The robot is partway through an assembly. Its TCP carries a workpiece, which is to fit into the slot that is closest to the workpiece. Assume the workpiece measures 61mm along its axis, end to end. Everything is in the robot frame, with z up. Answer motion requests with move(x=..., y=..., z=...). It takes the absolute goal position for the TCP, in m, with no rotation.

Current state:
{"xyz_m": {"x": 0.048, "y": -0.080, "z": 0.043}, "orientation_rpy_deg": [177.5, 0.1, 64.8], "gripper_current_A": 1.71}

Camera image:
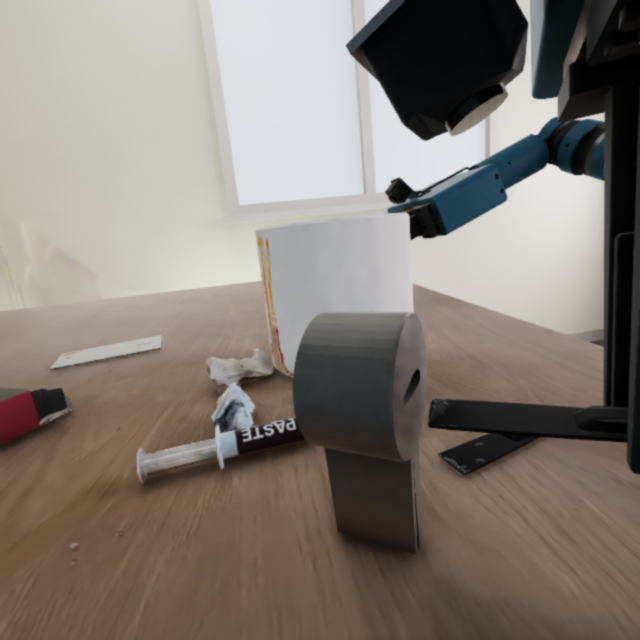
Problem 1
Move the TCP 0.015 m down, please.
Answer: move(x=0.048, y=-0.080, z=0.028)
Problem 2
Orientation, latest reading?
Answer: [177.5, 0.1, 64.8]
